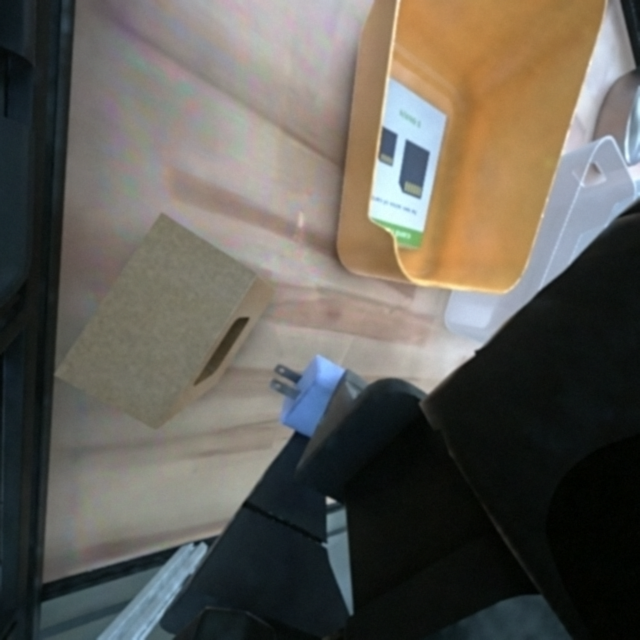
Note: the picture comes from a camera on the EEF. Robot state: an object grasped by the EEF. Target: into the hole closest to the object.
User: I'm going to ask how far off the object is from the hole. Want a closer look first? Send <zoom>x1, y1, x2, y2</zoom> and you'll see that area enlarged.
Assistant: <zoom>170, 240, 420, 490</zoom>
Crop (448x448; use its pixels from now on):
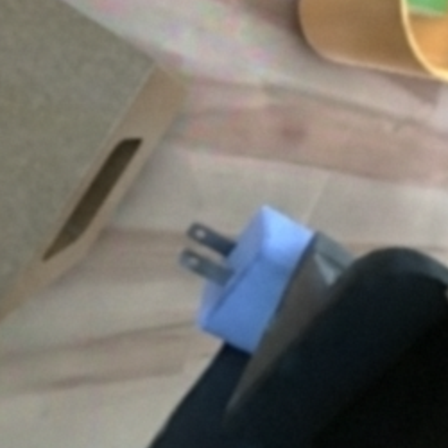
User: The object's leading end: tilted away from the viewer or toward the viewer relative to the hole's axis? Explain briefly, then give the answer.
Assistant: If it were straight, the object would be seen about 91° from end-on
It's seen about 99° from end-on
Its rear end leans 99 - 91 = 8° away from the viewer, so its leading end points toward the viewer
Answer: Toward
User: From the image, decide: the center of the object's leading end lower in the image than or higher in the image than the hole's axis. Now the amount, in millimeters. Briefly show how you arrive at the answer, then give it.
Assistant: Leading end at x=185, y=239, hole at x=97, y=194
Gap along the axis ≈ 29.3 mm
Pushed straight in, it lands at x=99, y=188
Its miss has a component of 6.4 px toward the top of the picture
Scale that way ≈ 3.65 px/mm
Offset = 6.4 / 3.65 = 1.8 mm
Answer: Higher, 1.8 mm
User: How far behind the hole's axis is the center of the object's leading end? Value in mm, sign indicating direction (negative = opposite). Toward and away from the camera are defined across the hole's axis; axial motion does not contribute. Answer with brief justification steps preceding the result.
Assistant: Leading end at x=185, y=239, hole at x=97, y=194
Gap along the axis ≈ 29.3 mm
Pushed straight in, it lands at x=99, y=188
Its miss has a component of 2.8 px toward the viewer
Scale that way ≈ 0.85 px/mm
Offset = 2.8 / 0.85 = 3.3 mm
Answer: -3.3
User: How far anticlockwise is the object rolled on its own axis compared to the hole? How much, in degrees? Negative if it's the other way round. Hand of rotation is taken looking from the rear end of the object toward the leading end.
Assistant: 17
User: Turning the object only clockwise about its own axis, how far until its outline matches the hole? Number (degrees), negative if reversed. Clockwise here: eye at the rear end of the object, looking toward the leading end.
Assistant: 17
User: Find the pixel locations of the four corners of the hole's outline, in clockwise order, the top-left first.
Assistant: x=119, y=138, x=146, y=137, x=80, y=238, x=35, y=267
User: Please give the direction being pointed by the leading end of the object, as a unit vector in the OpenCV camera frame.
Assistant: [-0.82, -0.52, -0.23]
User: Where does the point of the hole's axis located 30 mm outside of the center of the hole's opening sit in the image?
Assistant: x=184, y=246
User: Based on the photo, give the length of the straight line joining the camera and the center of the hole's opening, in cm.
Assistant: 11.4 cm
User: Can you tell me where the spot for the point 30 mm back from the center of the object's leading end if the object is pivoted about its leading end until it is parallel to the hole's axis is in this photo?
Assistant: x=270, y=290
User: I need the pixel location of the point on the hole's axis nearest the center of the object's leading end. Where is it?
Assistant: x=182, y=245
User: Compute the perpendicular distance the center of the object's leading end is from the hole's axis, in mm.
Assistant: 3.8 mm
